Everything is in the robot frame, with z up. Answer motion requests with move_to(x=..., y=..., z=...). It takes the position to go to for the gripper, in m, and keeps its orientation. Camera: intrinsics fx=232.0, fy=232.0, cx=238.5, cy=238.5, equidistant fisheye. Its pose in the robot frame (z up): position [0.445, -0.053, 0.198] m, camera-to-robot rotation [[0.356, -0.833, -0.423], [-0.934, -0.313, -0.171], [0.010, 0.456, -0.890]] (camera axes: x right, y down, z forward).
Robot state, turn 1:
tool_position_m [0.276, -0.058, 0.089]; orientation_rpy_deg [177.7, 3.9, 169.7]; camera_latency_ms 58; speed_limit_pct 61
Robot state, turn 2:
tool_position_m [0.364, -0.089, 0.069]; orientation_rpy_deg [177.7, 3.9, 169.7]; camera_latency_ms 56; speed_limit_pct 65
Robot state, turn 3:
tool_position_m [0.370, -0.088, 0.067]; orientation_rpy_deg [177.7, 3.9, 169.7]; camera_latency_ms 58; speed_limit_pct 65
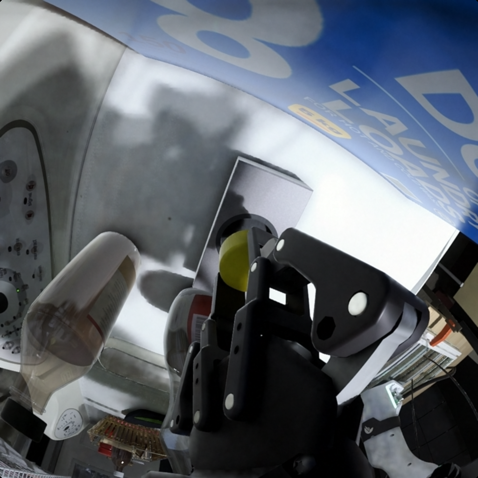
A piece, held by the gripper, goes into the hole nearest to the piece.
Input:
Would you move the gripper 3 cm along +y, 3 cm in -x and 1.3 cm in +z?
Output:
move_to(x=0.340, y=-0.058, z=0.080)
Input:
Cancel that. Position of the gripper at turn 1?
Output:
[0.276, -0.058, 0.089]
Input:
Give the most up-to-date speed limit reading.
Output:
65%
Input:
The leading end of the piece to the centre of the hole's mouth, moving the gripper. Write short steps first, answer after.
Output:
Now at [0.370, -0.088, 0.067]
Move by [-0.006, -0.003, -0.030]
x: 0.370 - 0.006 = 0.364
y: -0.088 - 0.003 = -0.091
z: 0.067 - 0.030 = 0.037
So: move_to(x=0.364, y=-0.091, z=0.037)
